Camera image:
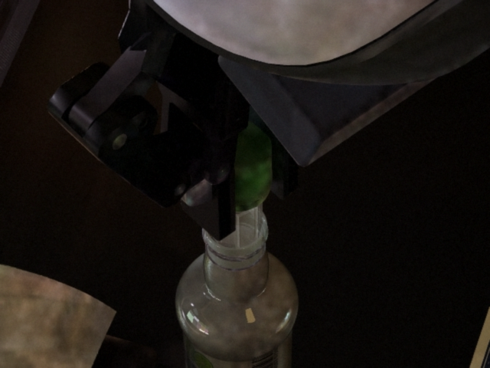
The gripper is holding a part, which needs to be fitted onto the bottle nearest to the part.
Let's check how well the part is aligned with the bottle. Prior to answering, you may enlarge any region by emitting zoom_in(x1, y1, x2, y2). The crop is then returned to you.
zoom_in(180, 150, 290, 260)
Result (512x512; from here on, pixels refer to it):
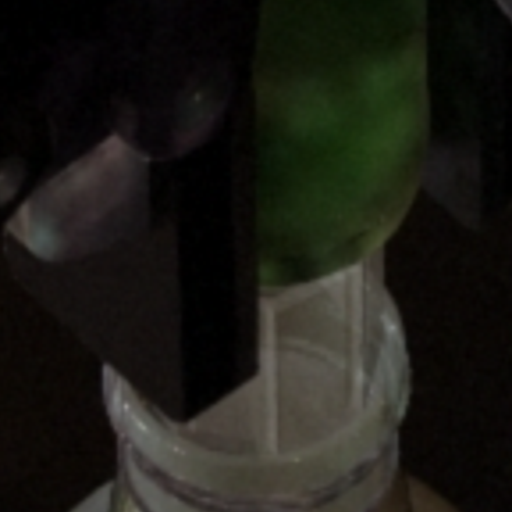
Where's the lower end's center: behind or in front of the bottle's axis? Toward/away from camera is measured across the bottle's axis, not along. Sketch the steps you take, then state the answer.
Lower end at (261, 160), bottle at (252, 209)
Gap along the axis ≈ 8.3 mm
Pushed straight on, it lands at (263, 226)
Its miss has a component of 17.6 px toward the viewer
Scale that way ≈ 10.15 px/mm
Offset = 17.6 / 10.15 = 1.7 mm
Answer: In front
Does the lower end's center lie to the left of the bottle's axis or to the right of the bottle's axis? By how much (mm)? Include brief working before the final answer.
Lower end at (261, 160), bottle at (252, 209)
Gap along the axis ≈ 8.3 mm
Pushed straight on, it lands at (263, 226)
Its miss has a component of 10.0 px to the right
Scale that way ≈ 12.77 px/mm
Offset = 10.0 / 12.77 = 0.8 mm
Answer: Right, 0.8 mm
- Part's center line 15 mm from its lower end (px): (260, 38)
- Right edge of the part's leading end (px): (422, 157)
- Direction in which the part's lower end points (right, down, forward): [0.00, 0.61, 0.79]
